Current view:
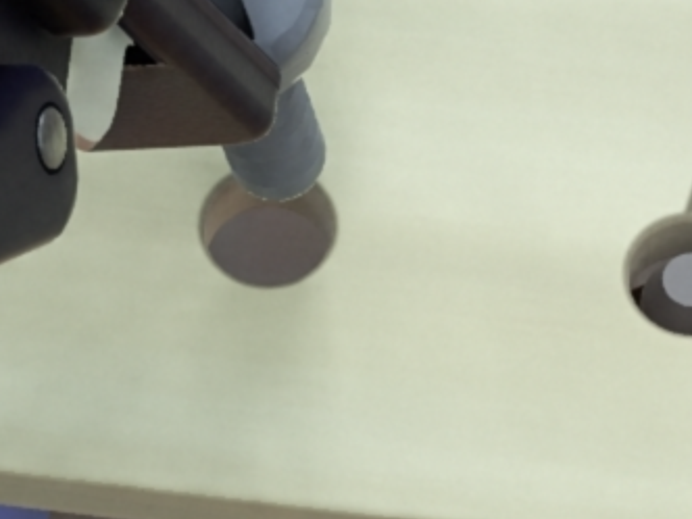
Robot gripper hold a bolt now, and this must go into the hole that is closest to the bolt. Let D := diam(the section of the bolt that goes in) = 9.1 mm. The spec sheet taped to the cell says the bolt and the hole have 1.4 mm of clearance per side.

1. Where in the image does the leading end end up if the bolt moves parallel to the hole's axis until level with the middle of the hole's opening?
[284, 202]
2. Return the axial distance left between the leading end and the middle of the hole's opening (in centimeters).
0.66 cm
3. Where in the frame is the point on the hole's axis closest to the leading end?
[267, 194]
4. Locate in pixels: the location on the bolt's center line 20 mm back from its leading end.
[255, 96]
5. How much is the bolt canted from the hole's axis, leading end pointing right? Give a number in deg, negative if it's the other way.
7
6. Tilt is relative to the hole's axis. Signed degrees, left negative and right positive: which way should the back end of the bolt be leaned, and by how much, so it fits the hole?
+7°
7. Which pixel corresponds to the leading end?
[284, 171]
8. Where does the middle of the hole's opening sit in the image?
[267, 225]
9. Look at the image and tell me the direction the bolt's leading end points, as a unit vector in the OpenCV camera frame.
[0.15, 0.33, 0.93]
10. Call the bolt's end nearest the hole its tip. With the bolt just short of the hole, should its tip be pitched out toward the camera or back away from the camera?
Out toward the camera
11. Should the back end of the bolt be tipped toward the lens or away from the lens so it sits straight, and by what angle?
Away from the lens, 7°
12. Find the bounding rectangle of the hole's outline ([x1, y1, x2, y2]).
[203, 167, 332, 283]
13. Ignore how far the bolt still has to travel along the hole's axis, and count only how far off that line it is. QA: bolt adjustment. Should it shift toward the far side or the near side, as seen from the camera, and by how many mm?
Near side, 2.4 mm
